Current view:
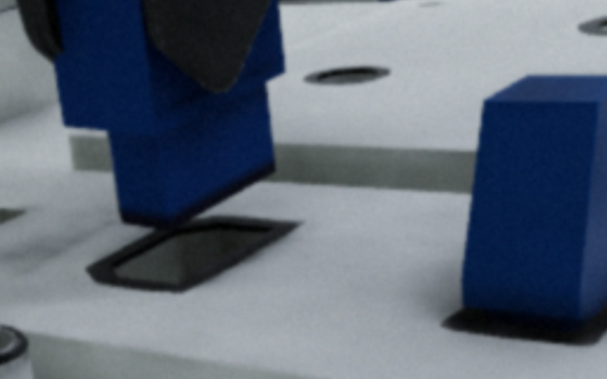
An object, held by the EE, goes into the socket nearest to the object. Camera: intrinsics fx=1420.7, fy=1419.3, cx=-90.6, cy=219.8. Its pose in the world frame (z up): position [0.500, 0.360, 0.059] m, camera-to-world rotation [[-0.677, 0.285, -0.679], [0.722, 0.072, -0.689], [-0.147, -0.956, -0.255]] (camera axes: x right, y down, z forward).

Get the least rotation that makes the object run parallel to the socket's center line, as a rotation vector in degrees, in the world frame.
[1, -4, 0]
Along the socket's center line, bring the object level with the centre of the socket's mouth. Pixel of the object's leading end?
(193, 244)
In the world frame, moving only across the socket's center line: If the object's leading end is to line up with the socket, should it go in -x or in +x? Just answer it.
+x
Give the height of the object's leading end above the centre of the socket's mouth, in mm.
5.2
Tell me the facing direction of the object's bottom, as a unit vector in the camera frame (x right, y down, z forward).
[0.18, 0.93, 0.32]
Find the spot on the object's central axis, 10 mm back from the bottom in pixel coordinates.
(176, 99)
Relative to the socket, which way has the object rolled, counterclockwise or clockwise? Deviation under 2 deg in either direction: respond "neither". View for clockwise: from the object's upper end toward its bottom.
Clockwise
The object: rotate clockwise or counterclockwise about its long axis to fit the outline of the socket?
Counterclockwise
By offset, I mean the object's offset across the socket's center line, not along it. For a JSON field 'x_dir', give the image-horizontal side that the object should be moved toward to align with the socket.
left
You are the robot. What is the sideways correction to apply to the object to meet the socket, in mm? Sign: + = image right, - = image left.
-0.9 mm
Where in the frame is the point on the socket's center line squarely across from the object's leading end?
(180, 200)
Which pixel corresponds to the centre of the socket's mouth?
(185, 250)
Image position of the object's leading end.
(188, 195)
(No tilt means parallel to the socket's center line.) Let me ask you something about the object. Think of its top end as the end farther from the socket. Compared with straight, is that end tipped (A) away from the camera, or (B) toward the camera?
B
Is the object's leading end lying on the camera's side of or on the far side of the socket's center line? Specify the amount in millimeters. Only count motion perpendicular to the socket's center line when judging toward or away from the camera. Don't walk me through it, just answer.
1.7 mm to the far side
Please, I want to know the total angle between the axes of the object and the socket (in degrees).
4.3
